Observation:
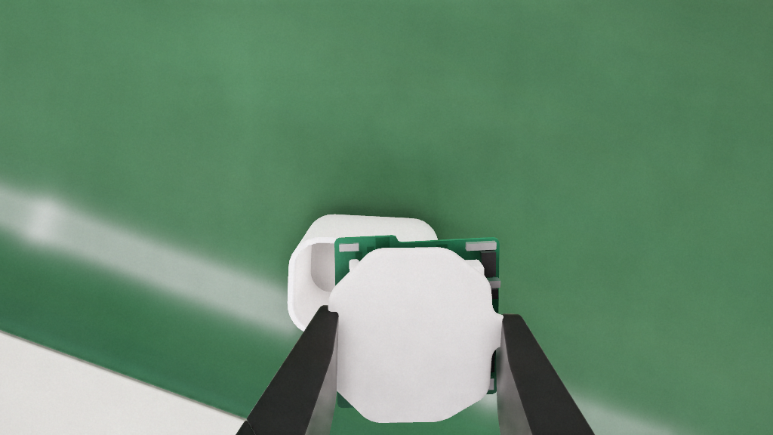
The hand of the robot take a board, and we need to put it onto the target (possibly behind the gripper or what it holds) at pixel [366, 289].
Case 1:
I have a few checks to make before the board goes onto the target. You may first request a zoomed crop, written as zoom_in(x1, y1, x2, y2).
zoom_in(260, 45, 650, 435)
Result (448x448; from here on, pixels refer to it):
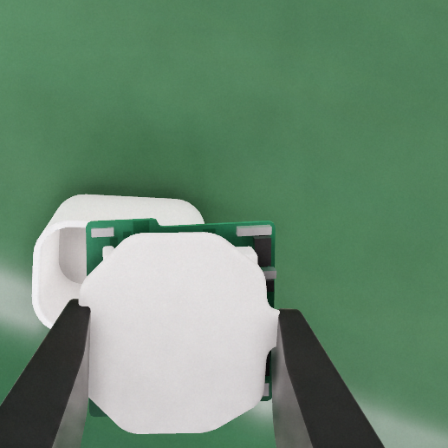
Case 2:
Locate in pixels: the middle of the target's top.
(123, 281)
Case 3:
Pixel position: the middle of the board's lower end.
(180, 317)
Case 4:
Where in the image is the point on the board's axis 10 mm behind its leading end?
(182, 333)
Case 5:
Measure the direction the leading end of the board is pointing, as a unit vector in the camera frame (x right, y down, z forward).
[0.01, -0.15, 0.99]
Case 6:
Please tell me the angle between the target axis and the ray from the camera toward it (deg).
15 deg
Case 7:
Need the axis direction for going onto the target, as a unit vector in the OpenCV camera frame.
[0.01, -0.15, 0.99]
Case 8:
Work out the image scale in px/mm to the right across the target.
4.3
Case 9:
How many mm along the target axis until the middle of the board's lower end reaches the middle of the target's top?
Hard to tell when looking along the axis: about 20 to 41 mm. A look from the side would settle it.
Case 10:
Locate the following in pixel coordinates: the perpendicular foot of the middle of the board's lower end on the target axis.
(116, 327)
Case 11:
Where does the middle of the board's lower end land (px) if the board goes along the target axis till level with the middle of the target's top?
(175, 273)
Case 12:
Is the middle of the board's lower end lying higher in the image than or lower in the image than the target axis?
Higher
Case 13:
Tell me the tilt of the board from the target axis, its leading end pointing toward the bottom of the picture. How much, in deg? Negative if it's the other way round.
0
